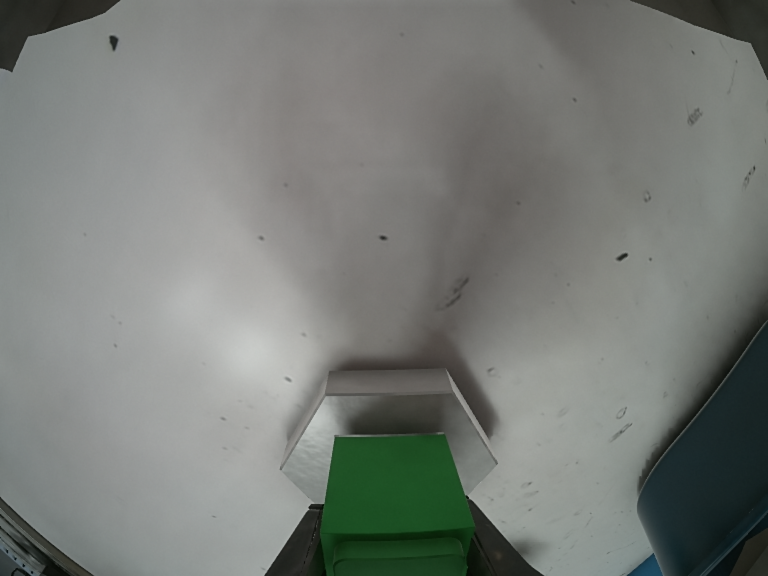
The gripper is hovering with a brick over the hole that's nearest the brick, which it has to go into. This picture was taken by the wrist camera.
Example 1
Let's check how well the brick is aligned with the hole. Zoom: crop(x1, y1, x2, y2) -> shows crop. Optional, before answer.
crop(290, 316, 550, 576)
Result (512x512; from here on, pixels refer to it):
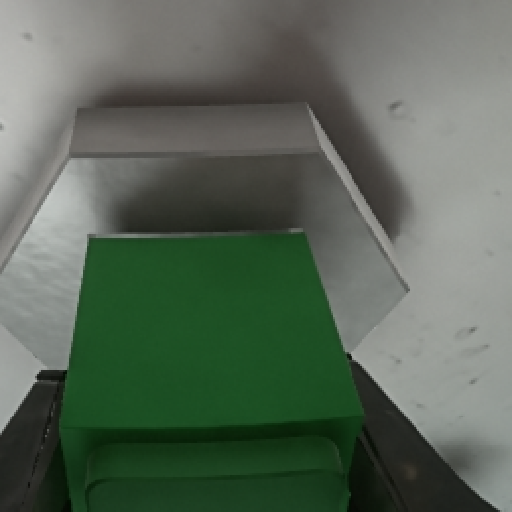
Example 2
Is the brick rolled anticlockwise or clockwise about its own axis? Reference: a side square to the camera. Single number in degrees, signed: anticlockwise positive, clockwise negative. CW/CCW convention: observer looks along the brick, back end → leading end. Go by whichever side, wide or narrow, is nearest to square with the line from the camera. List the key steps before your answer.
Across its leading end, its midline runs from [94, 321] to [299, 315]
Square to the camera, that would run from [94, 325] to [300, 311]
So it's rolled about 3° clockwise
Answer: -3
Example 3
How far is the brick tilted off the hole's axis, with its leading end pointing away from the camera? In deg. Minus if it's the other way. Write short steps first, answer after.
Leading end at [197, 320]
30 mm back along its center line: [208, 464]
If it were straight, that would be at [205, 482]
The difference has a component of 15.6 px nearer to the camera
At about 4.01 px/mm, that's 15.6 / 4.01 = 3.9 mm
Its back end leans asin(3.9 / 30) = 7° that way, so its leading end points further from the camera
Answer: 7
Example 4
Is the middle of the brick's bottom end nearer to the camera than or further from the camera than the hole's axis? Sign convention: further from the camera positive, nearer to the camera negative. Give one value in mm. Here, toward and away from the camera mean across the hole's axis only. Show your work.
Leading end at [197, 320], hole at [196, 308]
Gap along the axis ≈ 7.4 mm
Pushed straight in, it lands at [196, 288]
Its miss has a component of 19.5 px nearer to the camera
Scale that way ≈ 4.23 px/mm
Offset = 19.5 / 4.23 = 4.6 mm
Answer: -4.6
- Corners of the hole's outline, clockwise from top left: [86, 233], [303, 228], [289, 366], [102, 371]
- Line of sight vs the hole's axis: 45 deg
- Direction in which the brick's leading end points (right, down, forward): [-0.03, -0.18, 0.98]
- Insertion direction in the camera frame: [-0.02, -0.31, 0.95]
